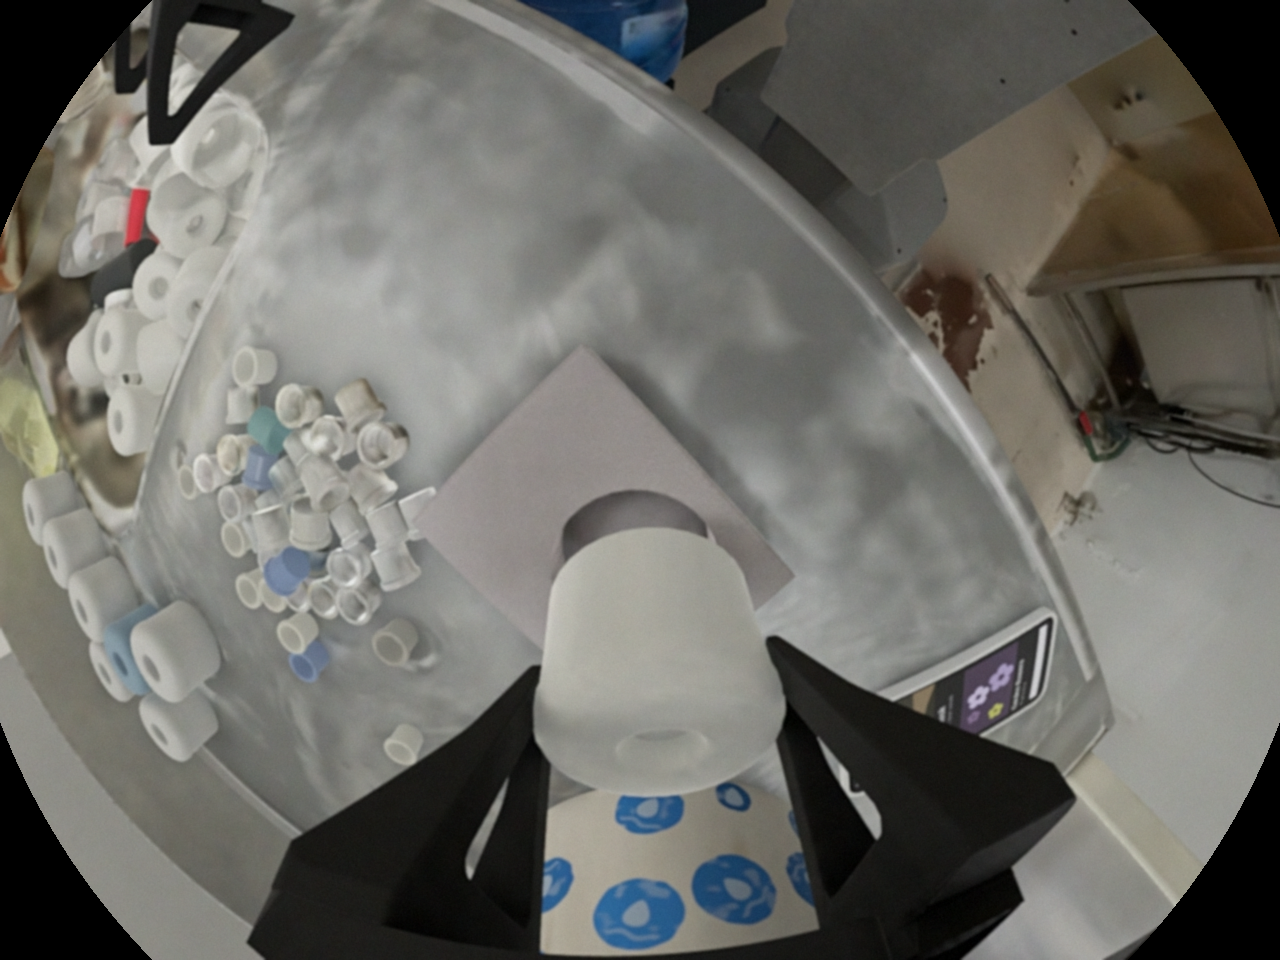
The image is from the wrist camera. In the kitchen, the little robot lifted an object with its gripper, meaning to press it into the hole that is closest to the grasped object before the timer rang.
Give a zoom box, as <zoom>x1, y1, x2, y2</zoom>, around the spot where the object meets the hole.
<zoom>440, 440, 820, 820</zoom>
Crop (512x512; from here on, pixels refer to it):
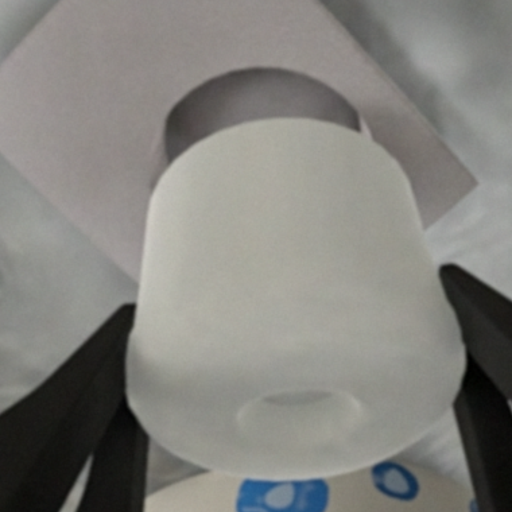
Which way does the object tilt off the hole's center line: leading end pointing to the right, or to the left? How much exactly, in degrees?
Left, 1°
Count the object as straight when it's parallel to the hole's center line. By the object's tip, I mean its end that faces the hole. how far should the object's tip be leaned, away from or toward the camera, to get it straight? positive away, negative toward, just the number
+15°
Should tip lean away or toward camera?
away
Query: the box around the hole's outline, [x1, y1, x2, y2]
[148, 66, 378, 277]
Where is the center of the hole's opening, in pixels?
(263, 179)
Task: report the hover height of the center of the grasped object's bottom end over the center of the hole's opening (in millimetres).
28.7 mm
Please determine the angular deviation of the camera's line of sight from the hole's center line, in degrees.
23°
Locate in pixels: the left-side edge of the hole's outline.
(148, 182)
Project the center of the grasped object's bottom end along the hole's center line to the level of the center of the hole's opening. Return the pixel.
(279, 178)
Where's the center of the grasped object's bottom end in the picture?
(282, 229)
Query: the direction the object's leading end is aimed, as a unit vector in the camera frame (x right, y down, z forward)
[-0.04, -0.45, 0.89]
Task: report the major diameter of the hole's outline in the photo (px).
230 px
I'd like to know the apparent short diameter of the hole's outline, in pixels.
210 px
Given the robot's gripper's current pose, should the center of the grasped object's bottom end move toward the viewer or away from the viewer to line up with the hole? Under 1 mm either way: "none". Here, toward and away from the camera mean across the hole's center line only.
none
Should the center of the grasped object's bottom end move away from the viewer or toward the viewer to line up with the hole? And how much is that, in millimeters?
Away, 0.2 mm
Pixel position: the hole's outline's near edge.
(258, 66)
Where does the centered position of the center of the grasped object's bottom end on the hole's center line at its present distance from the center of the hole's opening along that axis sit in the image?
(263, 231)
